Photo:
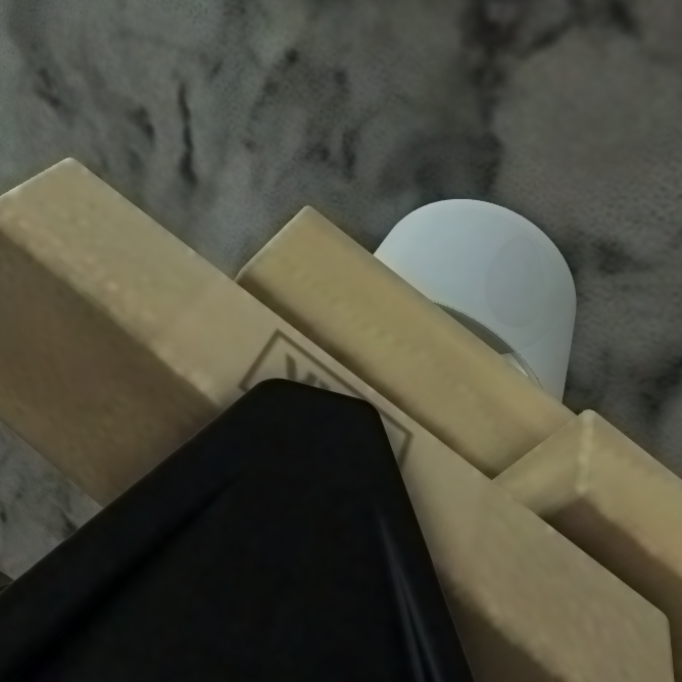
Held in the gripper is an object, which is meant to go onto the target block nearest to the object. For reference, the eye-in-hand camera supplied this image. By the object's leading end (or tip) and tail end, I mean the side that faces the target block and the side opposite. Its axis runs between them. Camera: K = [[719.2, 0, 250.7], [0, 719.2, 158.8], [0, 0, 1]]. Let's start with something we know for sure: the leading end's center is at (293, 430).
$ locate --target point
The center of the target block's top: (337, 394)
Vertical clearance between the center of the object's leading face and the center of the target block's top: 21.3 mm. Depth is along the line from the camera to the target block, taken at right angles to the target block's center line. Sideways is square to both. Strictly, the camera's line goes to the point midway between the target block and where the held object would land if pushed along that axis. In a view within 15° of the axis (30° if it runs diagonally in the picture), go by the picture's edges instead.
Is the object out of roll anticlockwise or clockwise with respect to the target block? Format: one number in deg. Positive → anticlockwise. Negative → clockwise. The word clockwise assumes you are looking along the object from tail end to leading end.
0.4
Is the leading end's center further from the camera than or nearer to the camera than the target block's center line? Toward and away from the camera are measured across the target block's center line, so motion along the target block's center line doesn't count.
Nearer
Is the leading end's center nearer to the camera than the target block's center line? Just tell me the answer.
Yes
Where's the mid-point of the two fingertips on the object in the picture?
(252, 464)
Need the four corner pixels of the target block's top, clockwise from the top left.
(242, 265), (496, 474), (432, 523), (200, 326)
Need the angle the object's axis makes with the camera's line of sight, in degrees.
46.9°
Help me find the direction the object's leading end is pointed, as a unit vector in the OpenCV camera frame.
[0.41, -0.35, 0.84]
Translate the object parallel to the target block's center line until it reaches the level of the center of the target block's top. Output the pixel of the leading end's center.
(357, 329)
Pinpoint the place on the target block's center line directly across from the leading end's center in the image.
(274, 502)
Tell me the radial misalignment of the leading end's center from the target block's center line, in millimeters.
12 mm
